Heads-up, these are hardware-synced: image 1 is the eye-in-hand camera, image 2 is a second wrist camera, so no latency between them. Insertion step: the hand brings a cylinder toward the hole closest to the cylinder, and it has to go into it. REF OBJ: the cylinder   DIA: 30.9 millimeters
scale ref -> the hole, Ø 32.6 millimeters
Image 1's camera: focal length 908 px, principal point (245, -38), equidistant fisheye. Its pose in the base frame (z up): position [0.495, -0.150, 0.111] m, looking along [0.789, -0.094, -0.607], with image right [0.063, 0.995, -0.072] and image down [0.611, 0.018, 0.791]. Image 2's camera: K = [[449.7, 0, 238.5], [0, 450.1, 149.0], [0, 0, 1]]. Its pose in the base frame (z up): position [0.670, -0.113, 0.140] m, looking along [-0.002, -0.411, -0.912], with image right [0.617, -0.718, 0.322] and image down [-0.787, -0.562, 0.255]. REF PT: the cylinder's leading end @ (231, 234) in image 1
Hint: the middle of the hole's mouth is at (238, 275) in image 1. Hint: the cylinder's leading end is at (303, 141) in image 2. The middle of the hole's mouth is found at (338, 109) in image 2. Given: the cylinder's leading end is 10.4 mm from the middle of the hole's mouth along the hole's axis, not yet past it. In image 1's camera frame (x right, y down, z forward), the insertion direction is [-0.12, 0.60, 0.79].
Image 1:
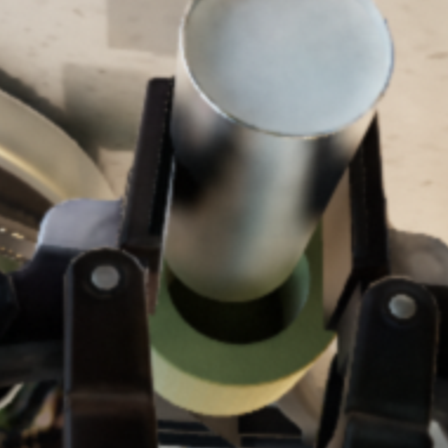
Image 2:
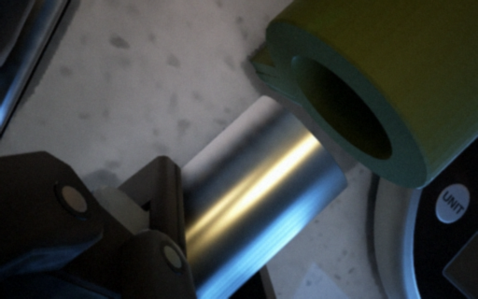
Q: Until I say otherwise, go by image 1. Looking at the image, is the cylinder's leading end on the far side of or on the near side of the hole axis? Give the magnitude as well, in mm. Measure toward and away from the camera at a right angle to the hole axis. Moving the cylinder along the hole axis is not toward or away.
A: 5 mm to the far side
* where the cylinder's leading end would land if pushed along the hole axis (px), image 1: (226, 249)
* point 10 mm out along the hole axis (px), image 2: (308, 137)
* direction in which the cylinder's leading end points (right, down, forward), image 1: [-0.12, 0.60, 0.79]
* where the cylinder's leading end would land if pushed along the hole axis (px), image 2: (333, 114)
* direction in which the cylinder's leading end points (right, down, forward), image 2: [0.74, -0.67, 0.07]
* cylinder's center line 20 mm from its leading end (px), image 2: (244, 196)

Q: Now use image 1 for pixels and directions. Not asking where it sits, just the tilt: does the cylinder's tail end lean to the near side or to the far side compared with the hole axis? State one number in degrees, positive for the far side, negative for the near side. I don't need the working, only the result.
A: 0

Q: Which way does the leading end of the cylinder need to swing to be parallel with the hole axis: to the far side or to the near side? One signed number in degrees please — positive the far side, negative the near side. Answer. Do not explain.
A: 0
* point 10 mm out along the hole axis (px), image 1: (243, 261)

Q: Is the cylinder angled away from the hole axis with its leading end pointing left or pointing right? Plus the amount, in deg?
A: 0 degrees
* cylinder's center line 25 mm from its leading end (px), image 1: (244, 190)

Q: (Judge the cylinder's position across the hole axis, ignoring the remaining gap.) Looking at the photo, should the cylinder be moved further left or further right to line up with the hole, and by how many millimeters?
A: Further right, 4 mm
